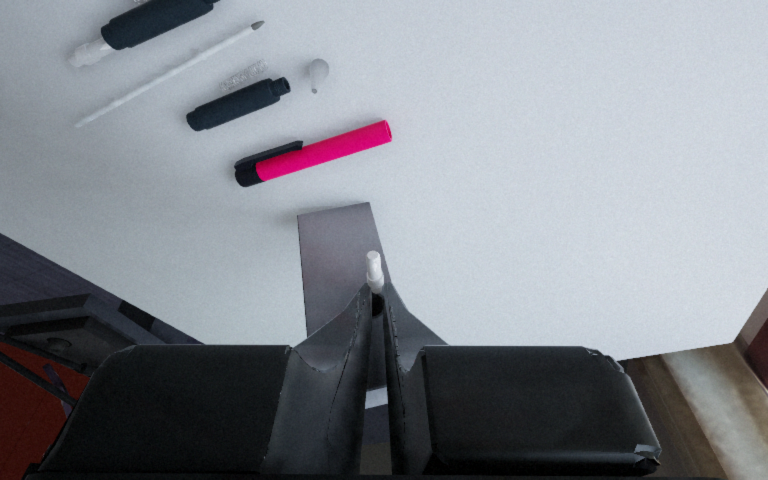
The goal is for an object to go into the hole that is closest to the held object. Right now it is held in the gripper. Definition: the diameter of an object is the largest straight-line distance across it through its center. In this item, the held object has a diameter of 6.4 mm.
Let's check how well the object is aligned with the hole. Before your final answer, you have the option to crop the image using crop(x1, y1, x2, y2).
crop(300, 230, 430, 360)
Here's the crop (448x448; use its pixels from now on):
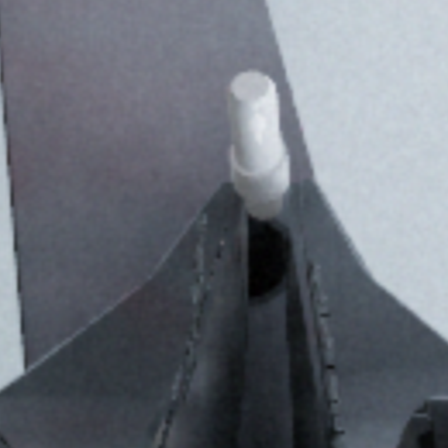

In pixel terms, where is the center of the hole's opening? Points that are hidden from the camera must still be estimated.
[245, 258]

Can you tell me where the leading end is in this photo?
[263, 203]

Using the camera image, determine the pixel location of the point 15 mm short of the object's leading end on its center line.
[255, 126]

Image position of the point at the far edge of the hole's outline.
[240, 219]

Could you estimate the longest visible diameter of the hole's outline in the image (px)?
92

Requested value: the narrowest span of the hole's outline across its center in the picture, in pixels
78

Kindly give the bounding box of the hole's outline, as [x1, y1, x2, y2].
[200, 219, 289, 299]

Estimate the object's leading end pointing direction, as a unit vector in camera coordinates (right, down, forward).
[0.05, 0.65, 0.76]

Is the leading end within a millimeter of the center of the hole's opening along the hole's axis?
No

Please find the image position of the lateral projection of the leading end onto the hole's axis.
[234, 188]

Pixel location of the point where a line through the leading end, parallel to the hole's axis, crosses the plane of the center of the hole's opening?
[272, 273]

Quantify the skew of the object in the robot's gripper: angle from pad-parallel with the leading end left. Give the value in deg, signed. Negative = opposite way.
-2

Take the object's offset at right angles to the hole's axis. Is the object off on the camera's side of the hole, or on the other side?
the camera's side

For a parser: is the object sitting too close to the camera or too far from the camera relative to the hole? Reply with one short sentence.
It is too close to the camera.

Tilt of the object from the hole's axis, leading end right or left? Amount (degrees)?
0°
